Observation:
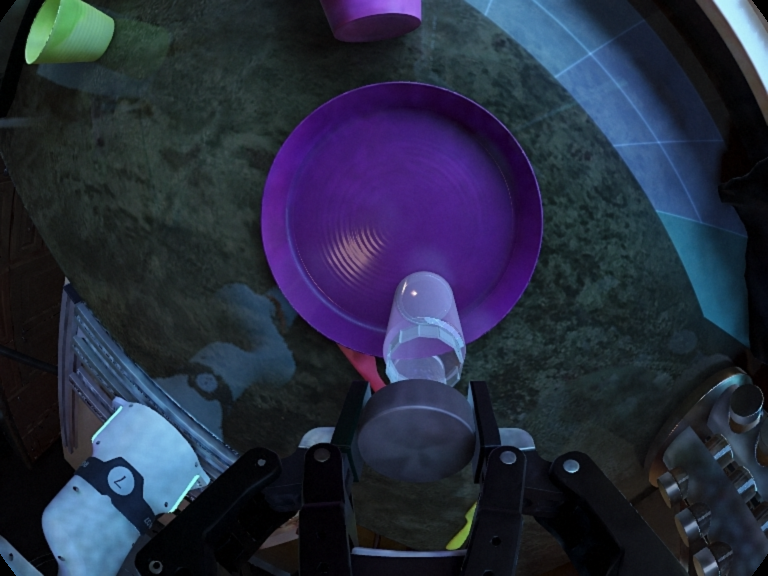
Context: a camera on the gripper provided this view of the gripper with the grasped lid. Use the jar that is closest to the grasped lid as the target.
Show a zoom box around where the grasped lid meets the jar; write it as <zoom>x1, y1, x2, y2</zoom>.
<zoom>330, 290, 520, 480</zoom>
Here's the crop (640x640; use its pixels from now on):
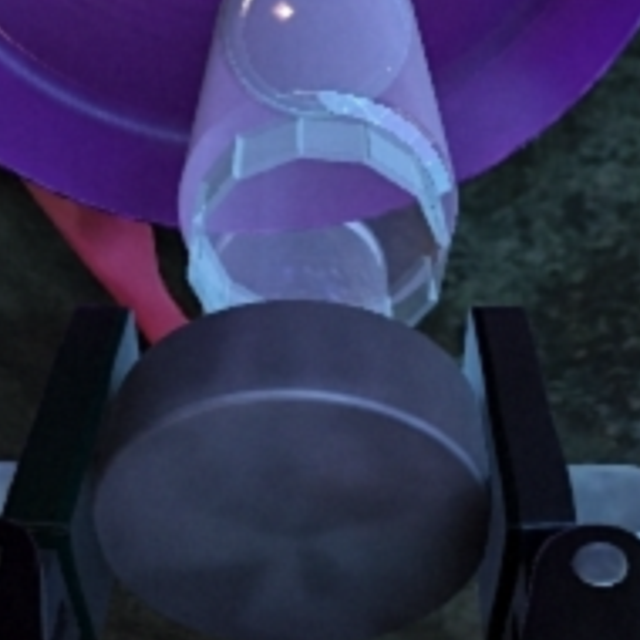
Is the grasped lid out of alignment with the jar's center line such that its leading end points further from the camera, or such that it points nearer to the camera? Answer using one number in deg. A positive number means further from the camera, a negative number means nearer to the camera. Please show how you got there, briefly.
If it were straight, the grasped lid would be seen about 43° from end-on
It's seen about 45° from end-on
Its rear end leans 45 - 43 = 2° further from the camera, so its leading end points nearer to the camera
=> -2
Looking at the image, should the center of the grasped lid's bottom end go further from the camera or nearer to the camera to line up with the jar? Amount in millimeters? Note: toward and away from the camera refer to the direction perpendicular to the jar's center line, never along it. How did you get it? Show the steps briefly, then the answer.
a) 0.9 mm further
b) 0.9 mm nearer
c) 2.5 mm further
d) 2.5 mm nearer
Leading end at [295, 443], jar at [317, 264]
Gap along the axis ≈ 33.9 mm
Pushed straight on, it lands at [301, 278]
Its miss has a component of 14.7 px further from the camera
Scale that way ≈ 5.84 px/mm
Offset = 14.7 / 5.84 = 2.5 mm
=> d
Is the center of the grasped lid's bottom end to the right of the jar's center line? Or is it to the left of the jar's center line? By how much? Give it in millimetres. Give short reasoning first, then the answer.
Leading end at [295, 443], jar at [317, 264]
Gap along the axis ≈ 33.9 mm
Pushed straight on, it lands at [301, 278]
Its miss has a component of 16.1 px to the left
Scale that way ≈ 7.13 px/mm
Offset = 16.1 / 7.13 = 2.3 mm
=> 2.3 mm left
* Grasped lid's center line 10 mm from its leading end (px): [292, 506]
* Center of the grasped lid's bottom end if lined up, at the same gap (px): [316, 427]
